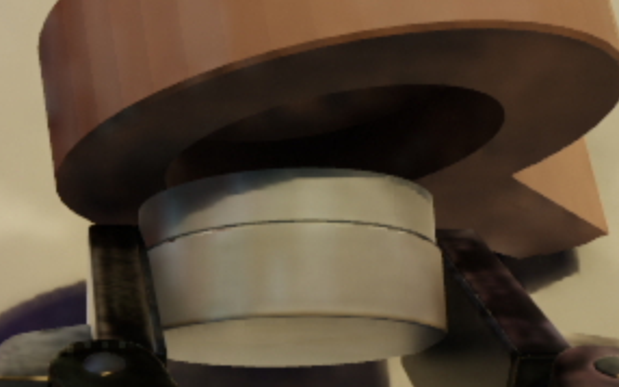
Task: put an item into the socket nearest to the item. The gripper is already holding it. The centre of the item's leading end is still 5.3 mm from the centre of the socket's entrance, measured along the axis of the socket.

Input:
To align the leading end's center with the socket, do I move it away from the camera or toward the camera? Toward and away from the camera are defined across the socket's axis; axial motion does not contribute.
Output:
Toward

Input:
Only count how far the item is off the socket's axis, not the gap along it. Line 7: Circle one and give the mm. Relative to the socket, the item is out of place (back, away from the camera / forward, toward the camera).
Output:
Back, away from the camera, 4 mm

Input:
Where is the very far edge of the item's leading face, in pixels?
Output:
[291, 245]

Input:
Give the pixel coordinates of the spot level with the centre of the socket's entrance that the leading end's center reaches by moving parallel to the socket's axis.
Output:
[275, 174]

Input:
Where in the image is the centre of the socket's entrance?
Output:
[330, 154]

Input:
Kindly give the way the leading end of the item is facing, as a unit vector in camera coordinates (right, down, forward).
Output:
[0.01, -0.97, 0.25]

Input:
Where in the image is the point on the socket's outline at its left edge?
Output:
[166, 187]

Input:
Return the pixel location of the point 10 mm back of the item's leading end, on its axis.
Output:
[285, 285]

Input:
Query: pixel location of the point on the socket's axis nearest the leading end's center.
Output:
[338, 192]

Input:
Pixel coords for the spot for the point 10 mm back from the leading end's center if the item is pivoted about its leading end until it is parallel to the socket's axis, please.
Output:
[295, 284]

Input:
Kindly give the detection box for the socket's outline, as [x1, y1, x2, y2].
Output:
[166, 84, 503, 210]

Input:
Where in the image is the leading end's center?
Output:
[282, 211]

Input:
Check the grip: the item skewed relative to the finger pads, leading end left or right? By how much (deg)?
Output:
0°
